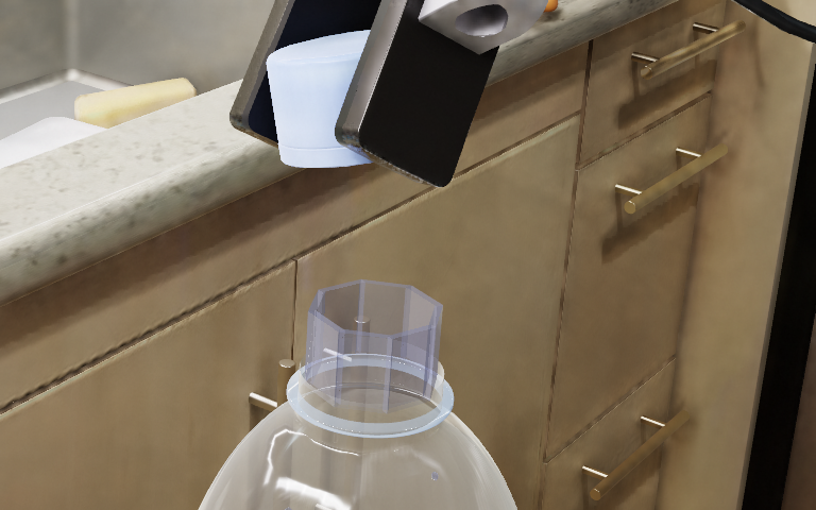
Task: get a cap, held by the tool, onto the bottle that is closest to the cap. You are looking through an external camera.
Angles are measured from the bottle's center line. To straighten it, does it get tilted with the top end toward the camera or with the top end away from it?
Top toward

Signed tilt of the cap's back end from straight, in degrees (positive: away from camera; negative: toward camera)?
+9°

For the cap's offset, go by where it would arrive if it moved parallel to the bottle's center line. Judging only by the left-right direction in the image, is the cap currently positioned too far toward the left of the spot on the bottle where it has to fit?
Yes

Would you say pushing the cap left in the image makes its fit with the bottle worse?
Yes

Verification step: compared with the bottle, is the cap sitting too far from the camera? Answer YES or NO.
YES

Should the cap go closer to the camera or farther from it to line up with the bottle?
Closer

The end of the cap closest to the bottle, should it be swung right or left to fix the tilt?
It should be swung left.

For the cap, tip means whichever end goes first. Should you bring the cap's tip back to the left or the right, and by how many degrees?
The left, 12°
